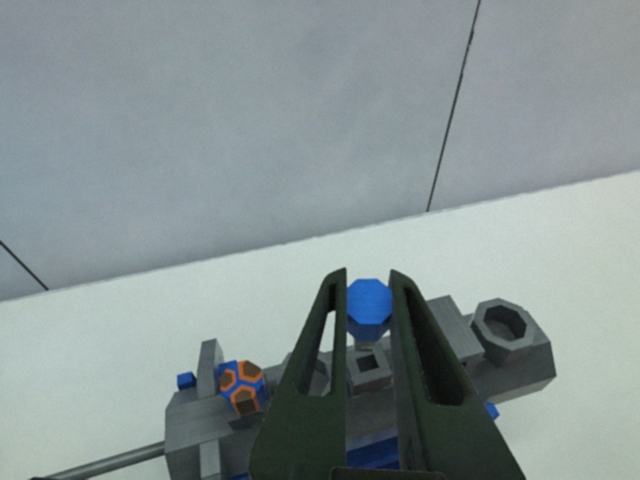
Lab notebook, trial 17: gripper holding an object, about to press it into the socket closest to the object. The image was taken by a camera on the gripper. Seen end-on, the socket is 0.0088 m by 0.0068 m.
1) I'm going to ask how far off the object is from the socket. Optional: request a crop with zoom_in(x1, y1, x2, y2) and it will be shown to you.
zoom_in(300, 270, 400, 370)
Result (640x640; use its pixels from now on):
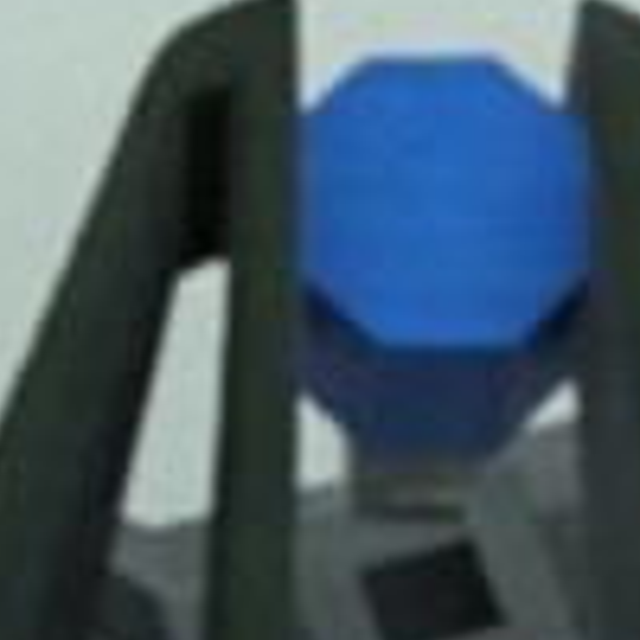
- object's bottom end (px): x=404, y=476
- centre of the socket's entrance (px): x=430, y=596
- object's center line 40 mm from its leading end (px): x=436, y=213
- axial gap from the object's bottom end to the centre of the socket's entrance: 15 mm
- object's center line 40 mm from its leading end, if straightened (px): x=450, y=110
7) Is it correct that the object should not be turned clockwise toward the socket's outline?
Yes
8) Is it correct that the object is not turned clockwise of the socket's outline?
No
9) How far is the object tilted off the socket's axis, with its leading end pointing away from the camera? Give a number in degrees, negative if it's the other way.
9
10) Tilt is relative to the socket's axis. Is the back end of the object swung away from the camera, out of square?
No
